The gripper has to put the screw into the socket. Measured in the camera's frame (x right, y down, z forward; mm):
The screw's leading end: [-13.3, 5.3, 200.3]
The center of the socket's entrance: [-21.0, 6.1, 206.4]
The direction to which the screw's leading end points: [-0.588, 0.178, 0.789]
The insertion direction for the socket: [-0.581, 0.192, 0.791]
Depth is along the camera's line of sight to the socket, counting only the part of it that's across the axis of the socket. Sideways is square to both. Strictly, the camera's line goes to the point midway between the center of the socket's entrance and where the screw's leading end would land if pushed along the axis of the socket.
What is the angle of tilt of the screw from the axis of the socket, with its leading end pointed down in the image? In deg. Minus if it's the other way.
-0.9
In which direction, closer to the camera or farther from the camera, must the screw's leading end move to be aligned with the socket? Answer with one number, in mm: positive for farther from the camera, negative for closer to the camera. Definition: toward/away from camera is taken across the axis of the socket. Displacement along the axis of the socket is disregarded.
-2.3
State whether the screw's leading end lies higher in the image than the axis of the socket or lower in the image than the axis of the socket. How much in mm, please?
lower, 1.6 mm
